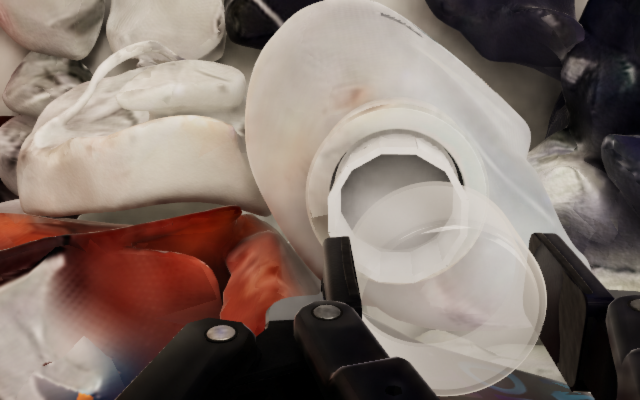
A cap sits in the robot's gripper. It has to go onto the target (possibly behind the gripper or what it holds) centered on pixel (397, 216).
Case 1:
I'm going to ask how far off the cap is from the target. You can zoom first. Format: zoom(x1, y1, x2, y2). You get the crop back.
zoom(210, 10, 600, 400)
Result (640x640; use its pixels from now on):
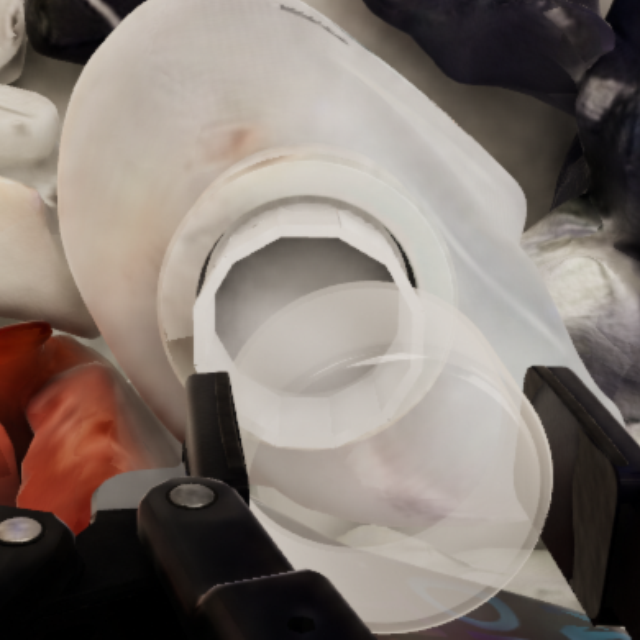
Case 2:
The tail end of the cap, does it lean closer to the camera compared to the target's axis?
no
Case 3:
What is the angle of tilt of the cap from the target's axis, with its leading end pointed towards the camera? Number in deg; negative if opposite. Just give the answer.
+6
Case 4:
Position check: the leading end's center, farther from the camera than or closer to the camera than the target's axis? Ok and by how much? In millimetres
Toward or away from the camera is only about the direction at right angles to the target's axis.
farther, 10.3 mm
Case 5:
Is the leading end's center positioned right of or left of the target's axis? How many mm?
right, 7.2 mm
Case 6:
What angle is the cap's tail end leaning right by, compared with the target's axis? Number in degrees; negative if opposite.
+6
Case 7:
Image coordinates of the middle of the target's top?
[307, 339]
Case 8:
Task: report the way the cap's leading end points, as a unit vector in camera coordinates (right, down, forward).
[-0.02, -0.30, 0.95]
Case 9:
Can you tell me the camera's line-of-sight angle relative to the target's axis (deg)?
14°
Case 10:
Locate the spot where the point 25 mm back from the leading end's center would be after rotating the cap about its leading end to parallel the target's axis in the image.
[373, 479]
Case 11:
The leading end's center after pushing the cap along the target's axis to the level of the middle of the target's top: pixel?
[357, 392]
